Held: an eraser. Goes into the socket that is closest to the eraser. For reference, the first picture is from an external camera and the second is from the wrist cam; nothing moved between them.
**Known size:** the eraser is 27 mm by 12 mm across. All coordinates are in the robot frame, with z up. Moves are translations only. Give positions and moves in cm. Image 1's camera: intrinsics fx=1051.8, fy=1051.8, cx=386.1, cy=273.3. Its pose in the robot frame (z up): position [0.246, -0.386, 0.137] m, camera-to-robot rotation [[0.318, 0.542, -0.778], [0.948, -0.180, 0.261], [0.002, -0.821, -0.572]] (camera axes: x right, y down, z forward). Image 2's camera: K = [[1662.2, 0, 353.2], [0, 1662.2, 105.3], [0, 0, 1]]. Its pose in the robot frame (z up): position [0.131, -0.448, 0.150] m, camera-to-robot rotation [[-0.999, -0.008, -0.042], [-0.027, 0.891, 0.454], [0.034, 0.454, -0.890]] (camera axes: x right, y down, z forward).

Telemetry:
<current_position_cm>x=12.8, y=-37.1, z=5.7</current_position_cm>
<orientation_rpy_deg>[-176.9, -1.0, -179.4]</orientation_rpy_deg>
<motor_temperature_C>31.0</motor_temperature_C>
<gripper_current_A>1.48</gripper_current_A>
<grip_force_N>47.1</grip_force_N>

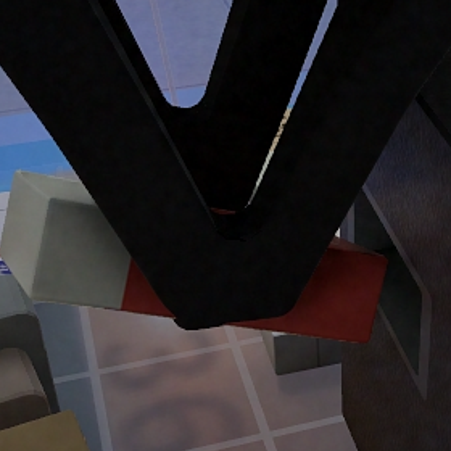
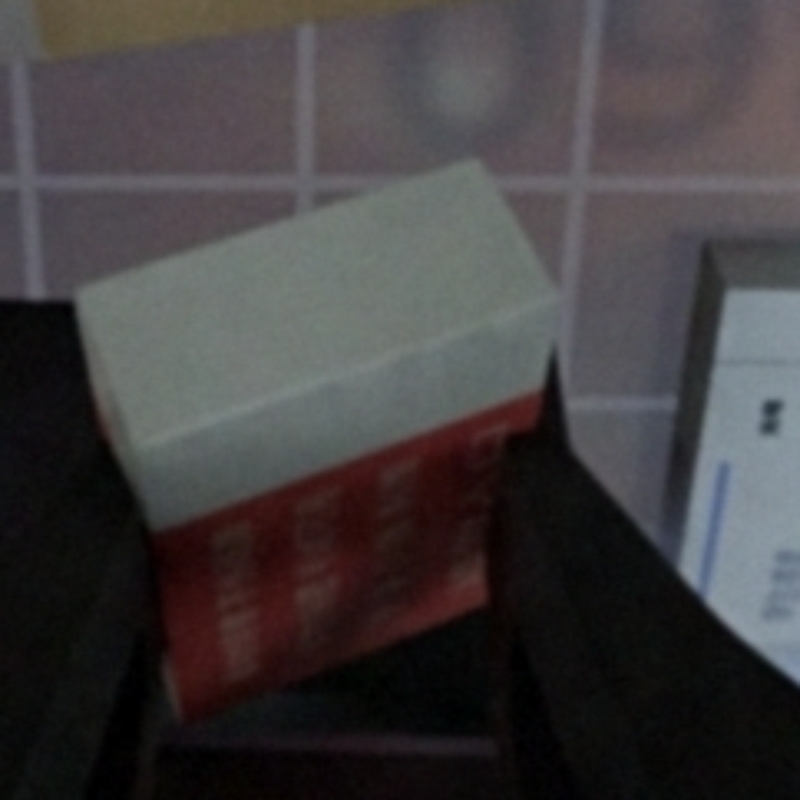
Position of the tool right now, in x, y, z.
x=12.8, y=-37.1, z=5.7
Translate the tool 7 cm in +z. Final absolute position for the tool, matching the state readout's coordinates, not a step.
x=12.8, y=-37.1, z=12.7
